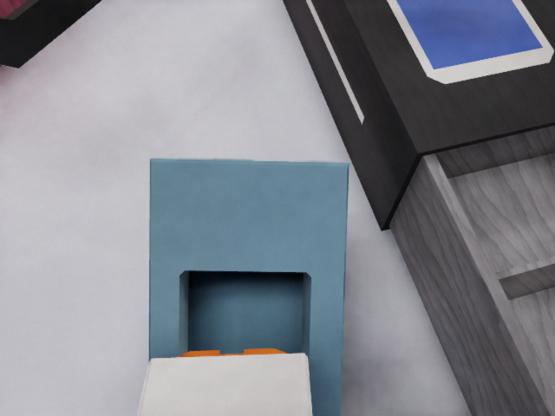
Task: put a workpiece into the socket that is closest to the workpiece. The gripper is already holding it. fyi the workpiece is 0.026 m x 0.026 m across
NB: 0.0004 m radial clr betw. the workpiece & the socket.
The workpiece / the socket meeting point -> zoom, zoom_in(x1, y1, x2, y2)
zoom_in(120, 166, 370, 416)
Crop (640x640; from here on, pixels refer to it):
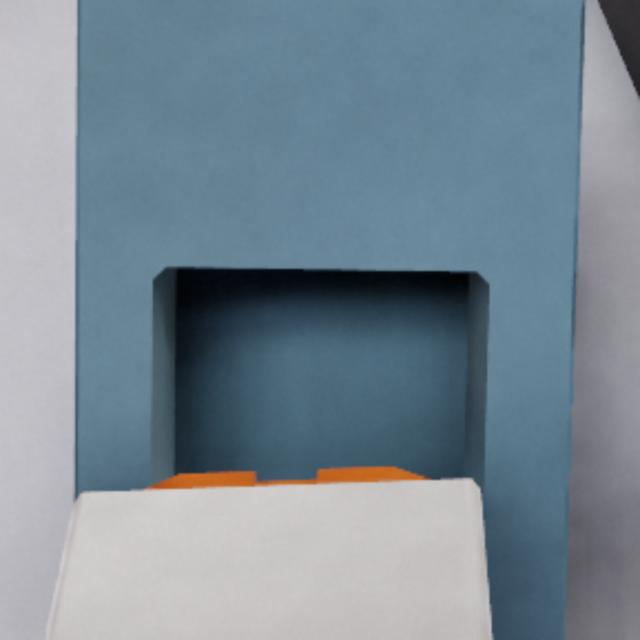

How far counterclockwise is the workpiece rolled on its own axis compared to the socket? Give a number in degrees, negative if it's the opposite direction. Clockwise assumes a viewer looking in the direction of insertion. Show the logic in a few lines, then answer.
Across its leading end, its midline runs from (143, 551) to (445, 540)
Matched to the socket, that would run from (142, 544) to (445, 548)
So it's rolled about 4° counterclockwise
So: 4

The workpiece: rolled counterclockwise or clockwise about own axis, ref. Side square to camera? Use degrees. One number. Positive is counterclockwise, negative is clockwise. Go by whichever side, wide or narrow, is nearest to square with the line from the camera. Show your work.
Across its leading end, its midline runs from (143, 551) to (445, 540)
Square to the camera, that would run from (142, 540) to (444, 552)
So it's rolled about 6° counterclockwise
So: 6

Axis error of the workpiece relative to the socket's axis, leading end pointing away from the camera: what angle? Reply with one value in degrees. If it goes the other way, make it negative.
-26

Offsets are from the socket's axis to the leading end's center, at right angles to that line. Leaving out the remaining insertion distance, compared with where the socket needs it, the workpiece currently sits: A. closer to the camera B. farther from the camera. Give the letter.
B

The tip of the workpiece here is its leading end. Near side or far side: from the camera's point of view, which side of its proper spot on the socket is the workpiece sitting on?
Far side

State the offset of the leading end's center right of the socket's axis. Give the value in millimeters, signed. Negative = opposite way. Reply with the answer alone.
-1.4

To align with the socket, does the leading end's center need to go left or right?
Right
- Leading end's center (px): (294, 546)
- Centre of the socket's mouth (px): (319, 434)
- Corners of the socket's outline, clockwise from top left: (152, 266), (490, 272), (480, 598), (149, 595)
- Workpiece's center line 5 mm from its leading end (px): (291, 600)
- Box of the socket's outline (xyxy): [149, 266, 490, 598]
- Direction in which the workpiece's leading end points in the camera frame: [-0.02, -0.52, 0.86]
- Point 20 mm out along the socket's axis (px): (316, 519)
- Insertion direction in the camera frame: [-0.04, -0.09, 1.00]
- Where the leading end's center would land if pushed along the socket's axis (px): (299, 479)
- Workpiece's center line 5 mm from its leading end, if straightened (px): (292, 572)
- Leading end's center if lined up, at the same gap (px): (316, 496)
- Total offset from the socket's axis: 4.0 mm
